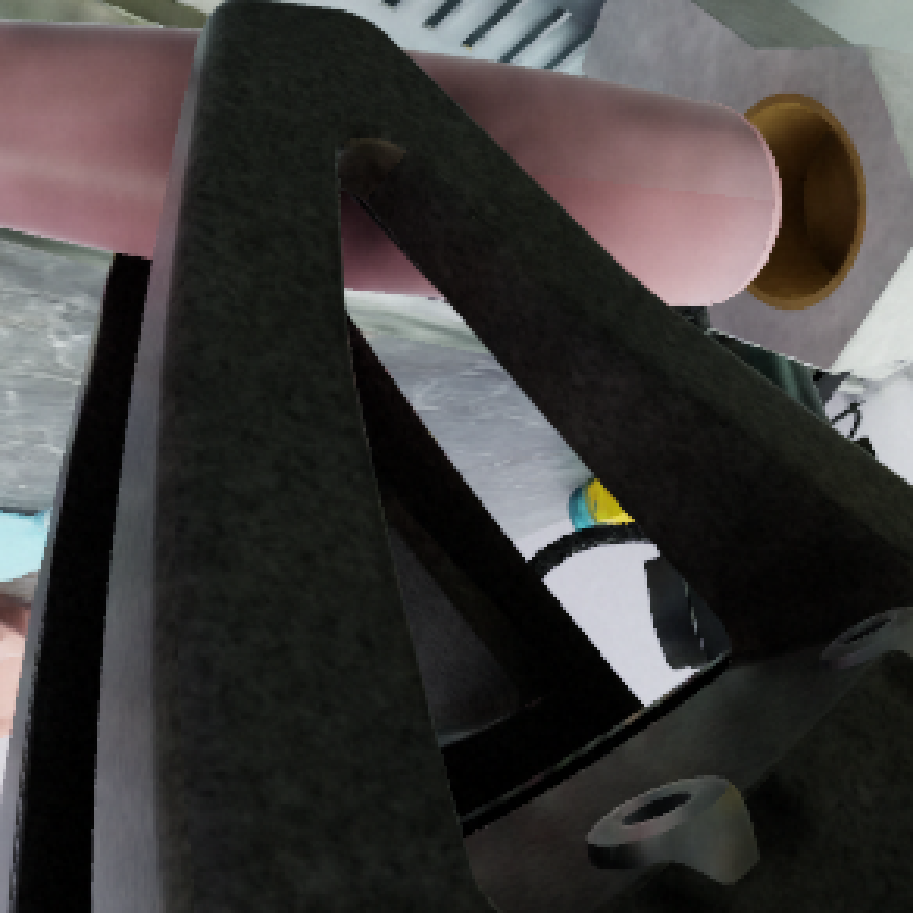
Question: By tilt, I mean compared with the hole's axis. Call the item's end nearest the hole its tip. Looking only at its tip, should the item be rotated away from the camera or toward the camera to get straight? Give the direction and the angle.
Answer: Toward the camera, 11°
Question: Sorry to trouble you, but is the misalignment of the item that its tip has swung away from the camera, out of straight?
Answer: Yes
